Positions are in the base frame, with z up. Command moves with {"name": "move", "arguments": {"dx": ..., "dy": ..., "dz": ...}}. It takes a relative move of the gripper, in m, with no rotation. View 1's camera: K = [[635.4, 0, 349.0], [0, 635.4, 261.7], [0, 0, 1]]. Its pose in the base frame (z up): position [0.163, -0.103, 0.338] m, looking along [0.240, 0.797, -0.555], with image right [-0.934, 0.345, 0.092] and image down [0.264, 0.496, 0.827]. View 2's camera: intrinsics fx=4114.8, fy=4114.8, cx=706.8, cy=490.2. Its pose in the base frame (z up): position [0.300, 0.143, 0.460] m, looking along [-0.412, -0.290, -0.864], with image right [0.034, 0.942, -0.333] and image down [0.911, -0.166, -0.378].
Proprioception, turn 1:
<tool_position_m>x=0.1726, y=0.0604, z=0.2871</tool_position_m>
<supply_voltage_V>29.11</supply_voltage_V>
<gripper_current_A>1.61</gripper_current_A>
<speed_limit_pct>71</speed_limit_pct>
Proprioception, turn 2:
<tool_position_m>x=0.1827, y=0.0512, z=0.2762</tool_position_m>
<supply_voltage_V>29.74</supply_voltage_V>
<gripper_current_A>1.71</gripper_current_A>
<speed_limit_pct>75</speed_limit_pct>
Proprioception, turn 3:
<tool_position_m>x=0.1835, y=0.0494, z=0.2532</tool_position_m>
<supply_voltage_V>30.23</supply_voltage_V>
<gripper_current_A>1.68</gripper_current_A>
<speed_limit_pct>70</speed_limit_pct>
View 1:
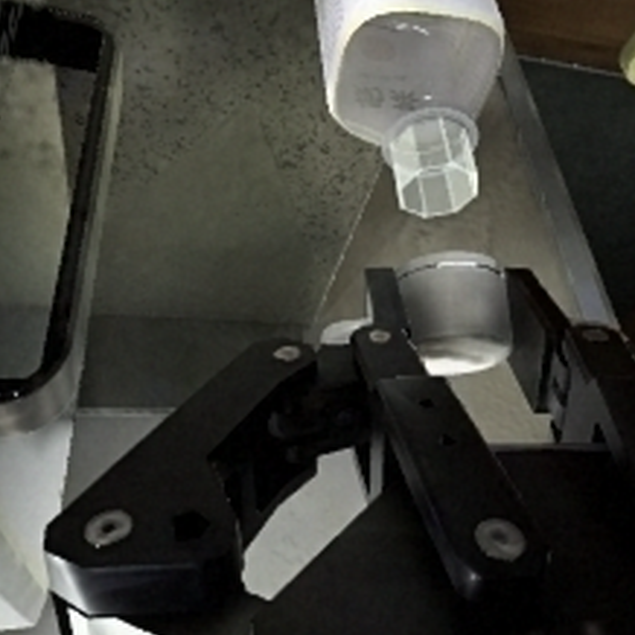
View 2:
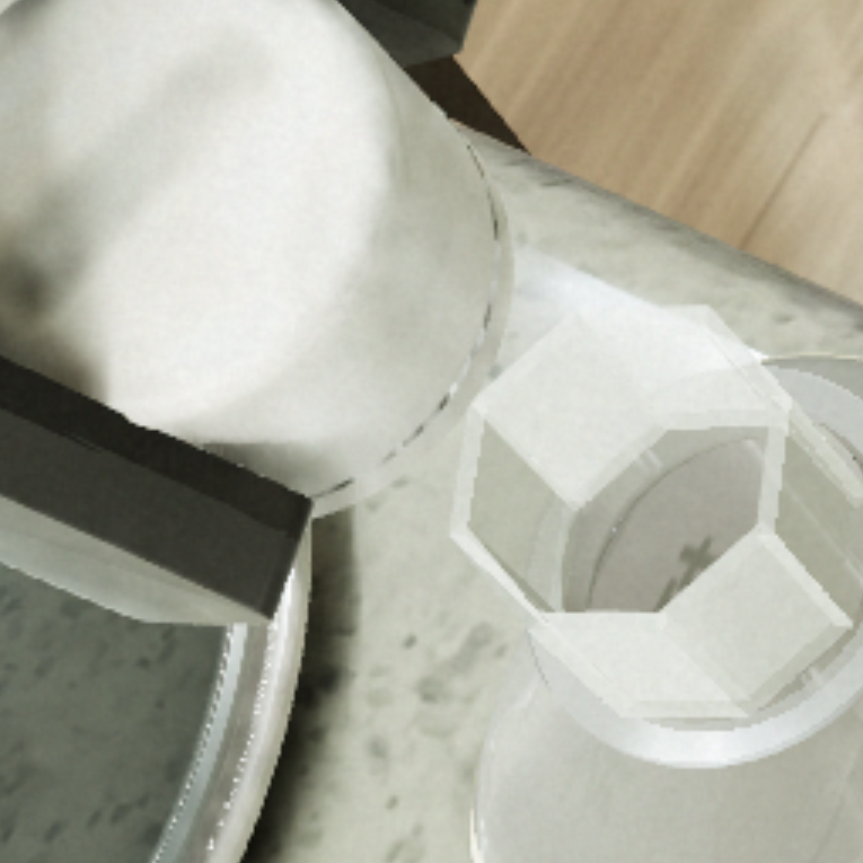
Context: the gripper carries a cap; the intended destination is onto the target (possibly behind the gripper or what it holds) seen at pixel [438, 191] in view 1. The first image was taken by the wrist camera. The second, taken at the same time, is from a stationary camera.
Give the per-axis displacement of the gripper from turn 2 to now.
x=0.0008, y=-0.0018, z=-0.0230
